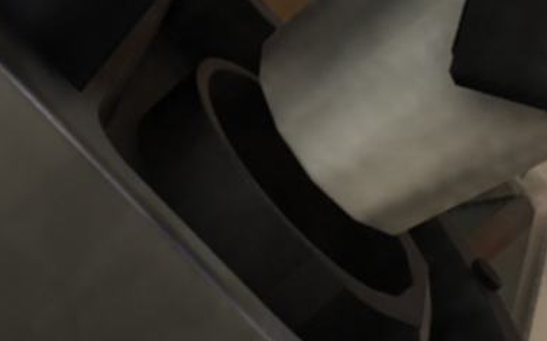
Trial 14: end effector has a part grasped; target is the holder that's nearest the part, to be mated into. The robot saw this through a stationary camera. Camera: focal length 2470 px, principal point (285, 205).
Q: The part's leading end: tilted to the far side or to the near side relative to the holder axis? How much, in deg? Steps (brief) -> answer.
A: If it were straight, the part would be seen about 74° from end-on
It's seen about 67° from end-on
Its tail end leans 74 - 67 = 7° to the near side, so its leading end points to the far side
Answer: far side, 7°
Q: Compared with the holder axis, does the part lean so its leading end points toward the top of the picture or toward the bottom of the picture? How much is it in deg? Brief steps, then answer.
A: Leading end at (336, 136)
20 mm back along its center line: (435, 66)
If it were straight, that would be at (431, 54)
The difference has a component of 11.6 px toward the bottom of the picture
At about 6.57 px/mm, that's 11.6 / 6.57 = 1.8 mm
Its tail end leans asin(1.8 / 20) = 5° that way, so its leading end points toward the top of the picture
Answer: up, 5°
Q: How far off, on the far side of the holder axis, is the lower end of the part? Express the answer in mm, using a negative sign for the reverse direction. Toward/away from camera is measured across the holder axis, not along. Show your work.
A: Leading end at (336, 136), holder at (310, 183)
Gap along the axis ≈ 7.6 mm
Pushed straight in, it lands at (301, 167)
Its miss has a component of 3.2 px to the far side
Scale that way ≈ 1.85 px/mm
Offset = 3.2 / 1.85 = 1.7 mm
Answer: 1.7
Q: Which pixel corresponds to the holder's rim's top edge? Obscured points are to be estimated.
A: (213, 71)
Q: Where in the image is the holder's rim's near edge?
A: (276, 213)
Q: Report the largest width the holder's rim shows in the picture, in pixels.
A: 289 px
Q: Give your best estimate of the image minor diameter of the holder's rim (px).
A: 84 px
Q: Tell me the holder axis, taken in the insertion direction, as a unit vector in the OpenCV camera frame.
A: [-0.72, 0.62, 0.30]
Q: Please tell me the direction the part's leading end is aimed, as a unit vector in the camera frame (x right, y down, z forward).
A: [-0.74, 0.52, 0.42]
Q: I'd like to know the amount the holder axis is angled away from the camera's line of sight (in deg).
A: 73°
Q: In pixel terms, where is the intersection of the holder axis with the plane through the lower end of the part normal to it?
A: (345, 152)
